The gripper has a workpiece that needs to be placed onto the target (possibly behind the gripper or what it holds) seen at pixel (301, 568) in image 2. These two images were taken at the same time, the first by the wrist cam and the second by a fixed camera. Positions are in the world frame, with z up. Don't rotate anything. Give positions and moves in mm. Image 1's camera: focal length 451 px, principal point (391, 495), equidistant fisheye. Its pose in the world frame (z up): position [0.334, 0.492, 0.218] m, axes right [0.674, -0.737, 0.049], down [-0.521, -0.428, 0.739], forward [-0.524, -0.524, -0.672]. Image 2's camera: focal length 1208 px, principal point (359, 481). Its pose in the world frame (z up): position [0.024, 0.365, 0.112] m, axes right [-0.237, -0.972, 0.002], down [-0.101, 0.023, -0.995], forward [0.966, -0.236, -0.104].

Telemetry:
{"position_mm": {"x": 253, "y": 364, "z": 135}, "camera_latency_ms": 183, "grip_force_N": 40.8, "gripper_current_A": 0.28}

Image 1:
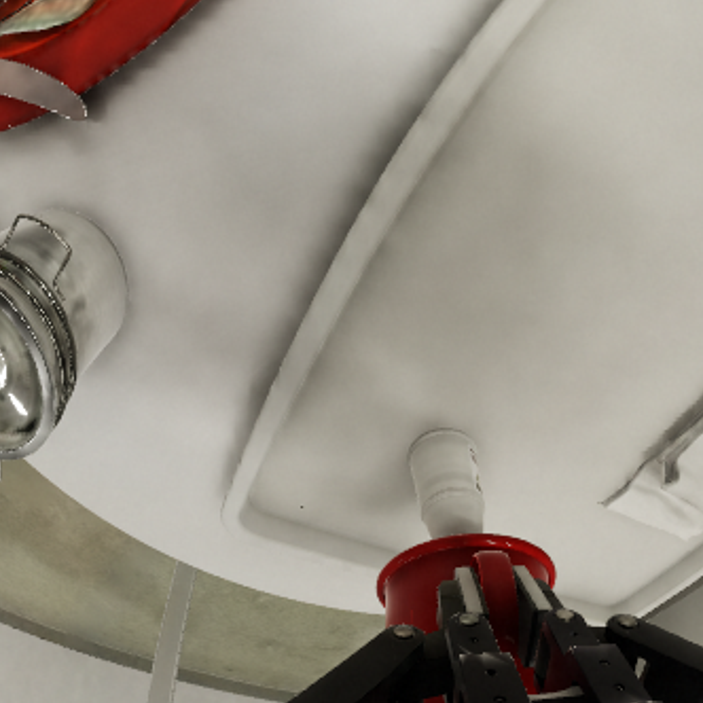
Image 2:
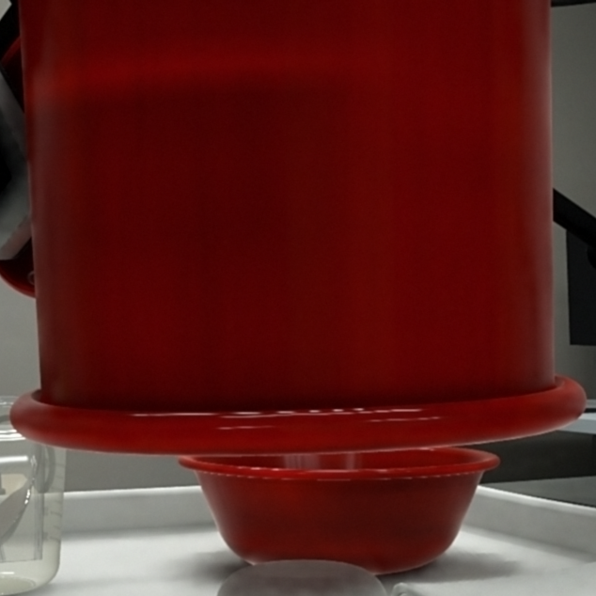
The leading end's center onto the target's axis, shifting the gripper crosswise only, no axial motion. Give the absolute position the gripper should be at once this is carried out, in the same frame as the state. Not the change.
{"x": 253, "y": 364, "z": 135}
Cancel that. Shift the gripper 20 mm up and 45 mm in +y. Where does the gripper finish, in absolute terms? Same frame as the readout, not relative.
{"x": 253, "y": 409, "z": 155}
